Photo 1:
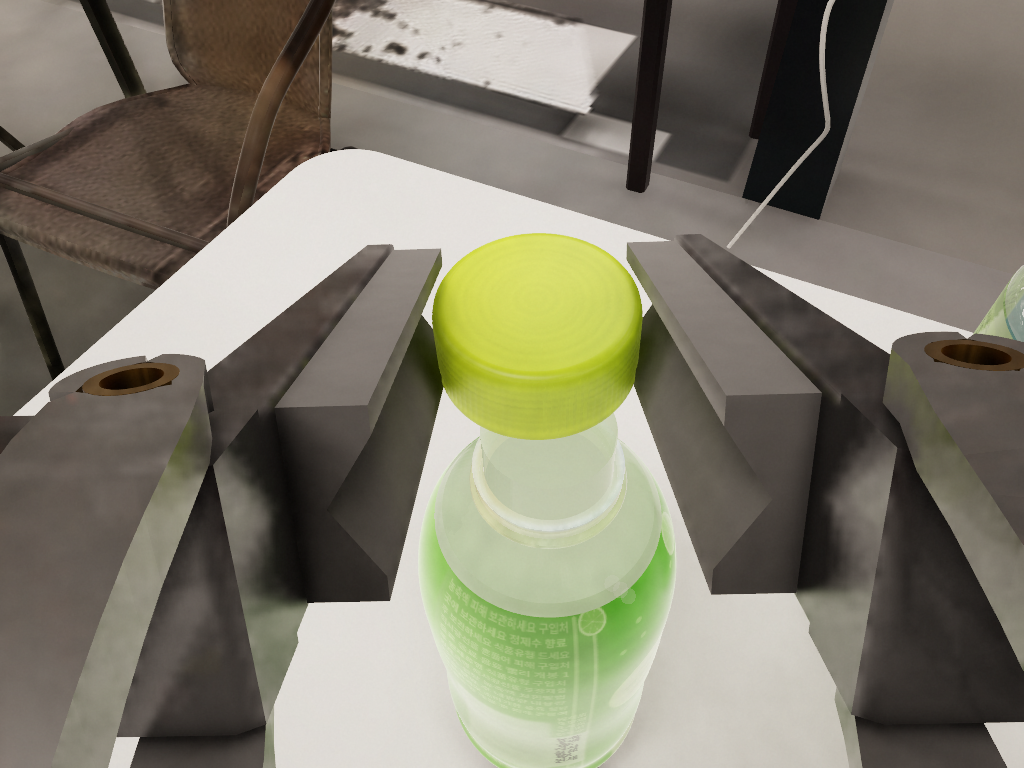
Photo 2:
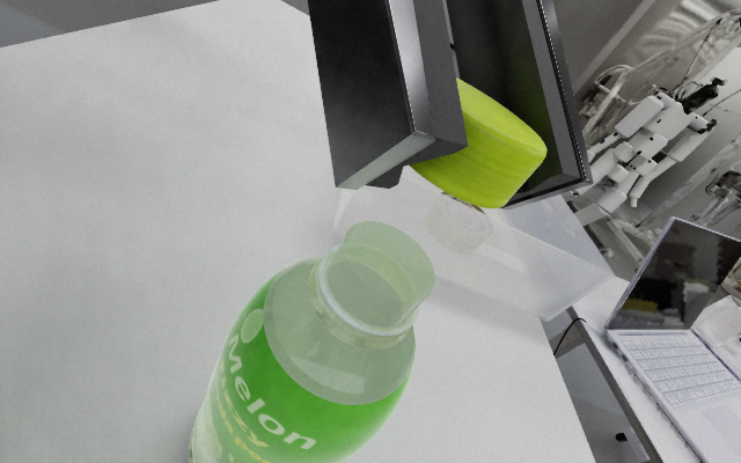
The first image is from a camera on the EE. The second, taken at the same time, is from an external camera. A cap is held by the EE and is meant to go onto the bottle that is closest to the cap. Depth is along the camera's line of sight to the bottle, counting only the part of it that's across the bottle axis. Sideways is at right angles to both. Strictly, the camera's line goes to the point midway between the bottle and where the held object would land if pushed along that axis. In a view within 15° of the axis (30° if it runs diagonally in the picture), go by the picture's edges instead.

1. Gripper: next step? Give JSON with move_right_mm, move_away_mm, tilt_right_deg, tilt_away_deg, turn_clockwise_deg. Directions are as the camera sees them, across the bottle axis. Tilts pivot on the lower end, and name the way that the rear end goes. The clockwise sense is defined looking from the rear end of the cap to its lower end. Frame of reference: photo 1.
{"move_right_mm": 1.9, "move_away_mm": 5.4, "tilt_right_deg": 1, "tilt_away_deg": 1, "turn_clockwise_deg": 0}

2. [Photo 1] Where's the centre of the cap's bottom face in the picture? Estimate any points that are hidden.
[537, 357]

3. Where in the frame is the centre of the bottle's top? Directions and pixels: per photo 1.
[548, 428]

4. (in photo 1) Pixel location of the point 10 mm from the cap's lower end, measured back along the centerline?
[536, 312]

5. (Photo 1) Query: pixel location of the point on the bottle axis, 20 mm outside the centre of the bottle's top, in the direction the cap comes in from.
[549, 359]

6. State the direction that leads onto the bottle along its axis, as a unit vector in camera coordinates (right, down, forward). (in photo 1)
[0.03, 0.62, 0.78]

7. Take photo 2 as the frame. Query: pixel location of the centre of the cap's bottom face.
[447, 160]

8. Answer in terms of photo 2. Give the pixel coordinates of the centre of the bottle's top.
[391, 257]

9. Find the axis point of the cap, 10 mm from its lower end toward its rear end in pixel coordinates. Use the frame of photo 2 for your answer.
[476, 119]

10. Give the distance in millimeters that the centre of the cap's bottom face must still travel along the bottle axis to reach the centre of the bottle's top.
26.7 mm

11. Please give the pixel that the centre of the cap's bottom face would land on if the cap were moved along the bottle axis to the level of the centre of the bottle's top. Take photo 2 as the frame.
[389, 241]

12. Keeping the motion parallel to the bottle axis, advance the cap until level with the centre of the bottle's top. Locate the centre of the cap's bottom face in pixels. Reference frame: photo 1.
[538, 453]
